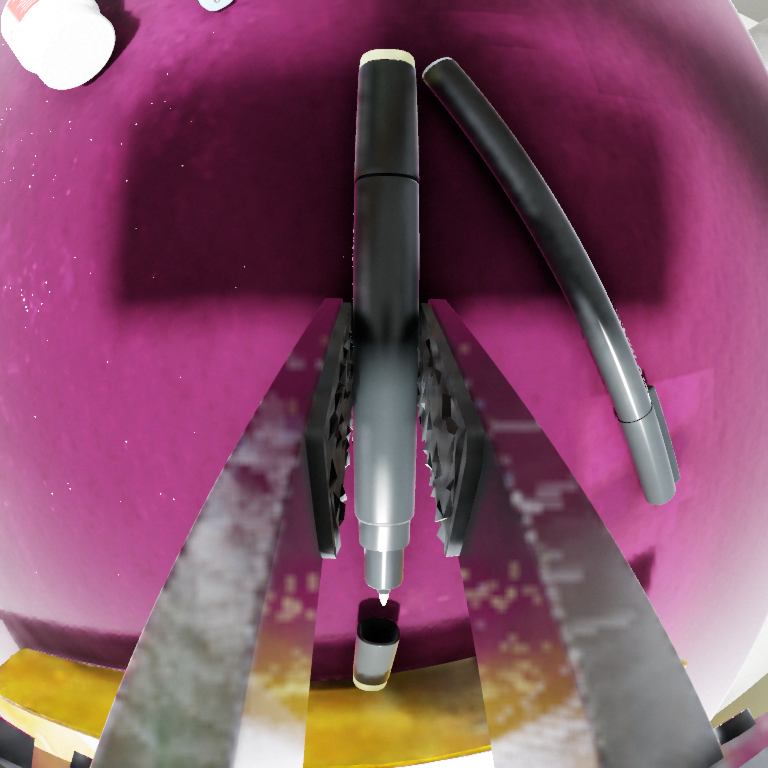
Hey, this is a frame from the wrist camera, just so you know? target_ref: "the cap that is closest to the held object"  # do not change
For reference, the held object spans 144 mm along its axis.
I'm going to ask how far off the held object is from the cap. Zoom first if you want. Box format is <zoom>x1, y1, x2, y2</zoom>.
<zoom>280, 480, 520, 720</zoom>
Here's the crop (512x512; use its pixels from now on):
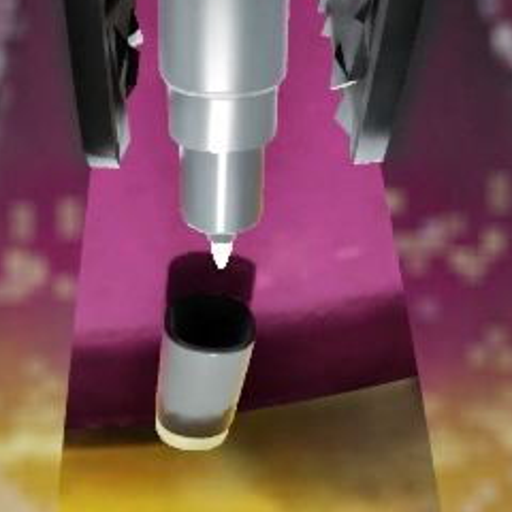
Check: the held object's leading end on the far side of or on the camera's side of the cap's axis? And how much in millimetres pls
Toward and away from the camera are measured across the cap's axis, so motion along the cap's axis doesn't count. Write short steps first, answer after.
Leading end at x=221, y=265, cap at x=210, y=320
Gap along the axis ≈ 17.4 mm
Pushed straight in, it lands at x=205, y=351
Its miss has a component of 31.8 px towards the camera
Scale that way ≈ 4.69 px/mm
Offset = 31.8 / 4.69 = 6.8 mm
Final answer: 6.8 mm to the camera's side
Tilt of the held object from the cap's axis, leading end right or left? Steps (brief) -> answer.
Leading end at x=221, y=265
30 mm back along its center line: x=222, y=64
If it were straight, that would be at x=253, y=69
The difference has a component of 31.6 px left
At about 8.78 px/mm, that's 31.6 / 8.78 = 3.6 mm
Its back end leans asin(3.6 / 30) = 7° that way, so its leading end points right
Final answer: Right
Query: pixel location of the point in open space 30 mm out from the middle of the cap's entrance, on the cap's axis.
x=238, y=161
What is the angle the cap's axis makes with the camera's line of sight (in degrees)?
45
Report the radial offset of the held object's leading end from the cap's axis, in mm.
6.8
